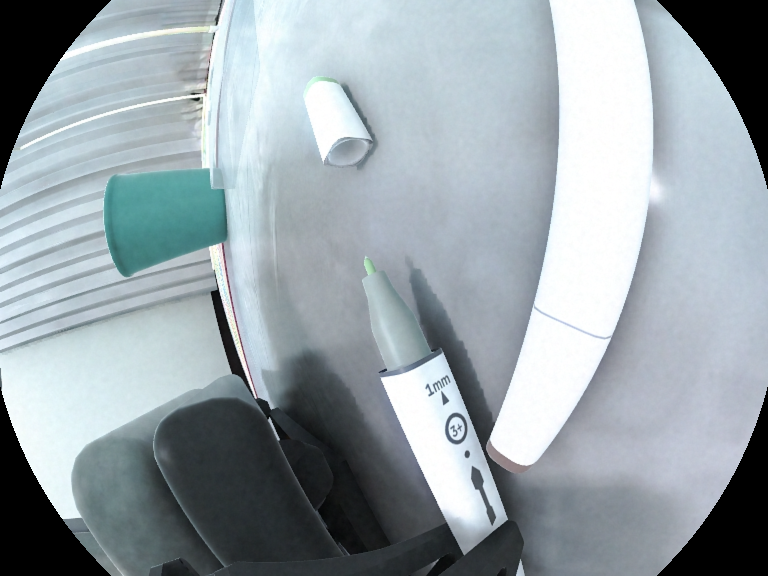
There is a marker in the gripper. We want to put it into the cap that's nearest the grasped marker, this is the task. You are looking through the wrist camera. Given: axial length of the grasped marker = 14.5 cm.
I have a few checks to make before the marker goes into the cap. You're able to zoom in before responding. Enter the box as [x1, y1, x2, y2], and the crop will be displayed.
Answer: [260, 110, 570, 420]
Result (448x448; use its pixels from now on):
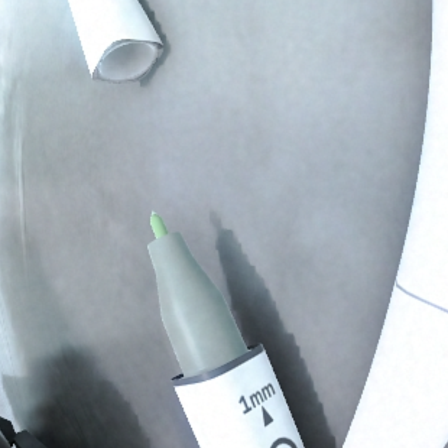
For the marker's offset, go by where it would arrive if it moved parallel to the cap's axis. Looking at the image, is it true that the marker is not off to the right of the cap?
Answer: Yes
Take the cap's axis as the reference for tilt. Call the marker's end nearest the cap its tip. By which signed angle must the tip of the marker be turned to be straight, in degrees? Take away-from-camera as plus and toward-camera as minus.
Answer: -2°
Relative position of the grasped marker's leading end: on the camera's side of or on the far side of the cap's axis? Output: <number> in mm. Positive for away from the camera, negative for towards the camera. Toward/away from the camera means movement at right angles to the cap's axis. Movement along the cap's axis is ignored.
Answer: -2
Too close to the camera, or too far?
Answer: Too close.
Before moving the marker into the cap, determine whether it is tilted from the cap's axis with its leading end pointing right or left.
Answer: left
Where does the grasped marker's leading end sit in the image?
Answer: [152, 210]
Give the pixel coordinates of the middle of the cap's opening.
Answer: [127, 62]
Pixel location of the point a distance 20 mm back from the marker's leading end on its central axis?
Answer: [194, 311]
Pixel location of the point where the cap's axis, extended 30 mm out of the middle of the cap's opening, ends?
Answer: [176, 179]
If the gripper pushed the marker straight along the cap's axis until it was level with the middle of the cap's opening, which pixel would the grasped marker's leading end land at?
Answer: [98, 67]
